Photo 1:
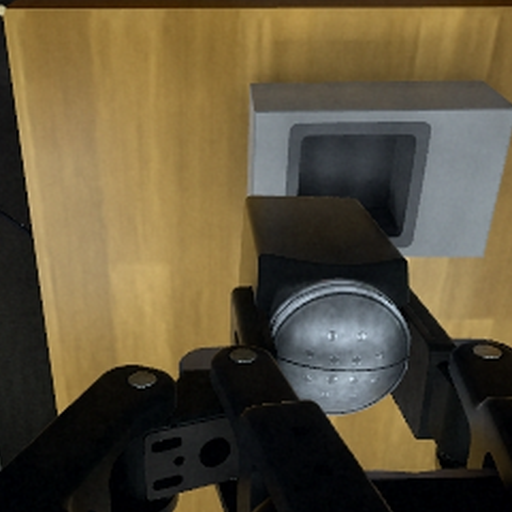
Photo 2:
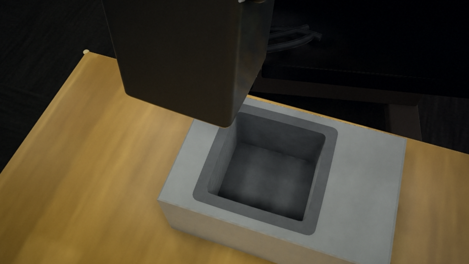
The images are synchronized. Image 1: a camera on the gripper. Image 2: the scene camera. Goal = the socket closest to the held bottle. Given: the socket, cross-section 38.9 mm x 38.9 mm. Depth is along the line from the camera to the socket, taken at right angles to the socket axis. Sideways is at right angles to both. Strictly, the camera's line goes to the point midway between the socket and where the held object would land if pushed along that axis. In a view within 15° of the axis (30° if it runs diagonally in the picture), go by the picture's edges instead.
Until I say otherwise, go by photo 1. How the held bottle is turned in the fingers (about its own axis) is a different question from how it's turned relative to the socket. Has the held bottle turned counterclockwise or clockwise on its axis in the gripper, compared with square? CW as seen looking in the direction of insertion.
Clockwise
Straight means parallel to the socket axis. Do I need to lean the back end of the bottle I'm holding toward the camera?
No.
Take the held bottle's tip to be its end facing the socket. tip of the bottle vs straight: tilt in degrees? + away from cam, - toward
+6°
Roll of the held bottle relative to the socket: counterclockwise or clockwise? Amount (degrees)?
3° clockwise
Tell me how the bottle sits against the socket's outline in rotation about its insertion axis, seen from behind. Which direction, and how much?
Clockwise, 3 degrees
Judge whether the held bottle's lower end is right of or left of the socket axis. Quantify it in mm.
22.8 mm left
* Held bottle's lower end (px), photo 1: (296, 249)
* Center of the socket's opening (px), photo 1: (353, 188)
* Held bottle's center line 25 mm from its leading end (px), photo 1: (309, 282)
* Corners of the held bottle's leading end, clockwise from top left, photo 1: (244, 193), (360, 197), (345, 302), (237, 299)
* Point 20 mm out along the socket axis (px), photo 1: (363, 212)
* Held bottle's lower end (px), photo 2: (198, 75)
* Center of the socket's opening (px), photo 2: (268, 162)
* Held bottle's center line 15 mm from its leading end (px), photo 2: (197, 35)
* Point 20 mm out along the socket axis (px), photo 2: (270, 136)
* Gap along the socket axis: 45.4 mm
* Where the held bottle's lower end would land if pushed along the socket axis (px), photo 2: (209, 146)
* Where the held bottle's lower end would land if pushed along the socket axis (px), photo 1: (284, 190)
